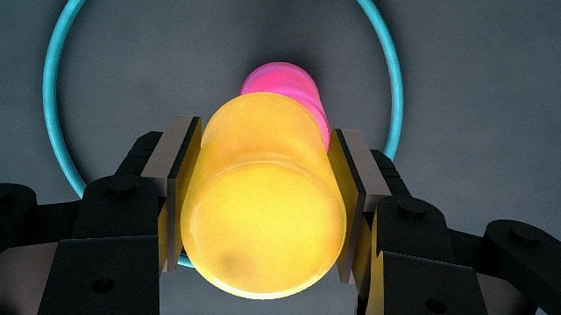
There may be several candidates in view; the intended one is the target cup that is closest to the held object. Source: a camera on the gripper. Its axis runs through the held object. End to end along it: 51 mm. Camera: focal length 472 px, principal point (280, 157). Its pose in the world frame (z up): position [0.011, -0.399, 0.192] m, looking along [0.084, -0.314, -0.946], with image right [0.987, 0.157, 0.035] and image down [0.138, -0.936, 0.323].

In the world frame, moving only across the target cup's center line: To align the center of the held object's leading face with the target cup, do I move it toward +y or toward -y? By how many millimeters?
4 mm +y
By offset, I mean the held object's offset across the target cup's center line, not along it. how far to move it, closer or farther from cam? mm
closer, 3 mm
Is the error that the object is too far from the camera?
Yes
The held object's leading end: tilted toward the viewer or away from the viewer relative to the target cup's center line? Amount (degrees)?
0°
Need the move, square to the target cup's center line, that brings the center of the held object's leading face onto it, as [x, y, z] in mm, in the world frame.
[6.2, 4.5, 0.0]
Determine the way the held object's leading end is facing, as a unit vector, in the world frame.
[-0.01, 0.01, -1.00]
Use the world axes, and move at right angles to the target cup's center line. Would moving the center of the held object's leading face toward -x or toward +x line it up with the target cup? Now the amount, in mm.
6 mm +x
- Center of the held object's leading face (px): (262, 152)
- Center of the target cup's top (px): (285, 140)
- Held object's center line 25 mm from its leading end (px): (263, 183)
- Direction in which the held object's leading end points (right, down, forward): [-0.04, -0.33, 0.94]
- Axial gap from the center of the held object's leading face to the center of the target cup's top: 1 mm
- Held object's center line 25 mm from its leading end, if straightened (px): (262, 183)
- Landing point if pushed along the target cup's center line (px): (262, 151)
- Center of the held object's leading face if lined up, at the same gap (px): (285, 141)
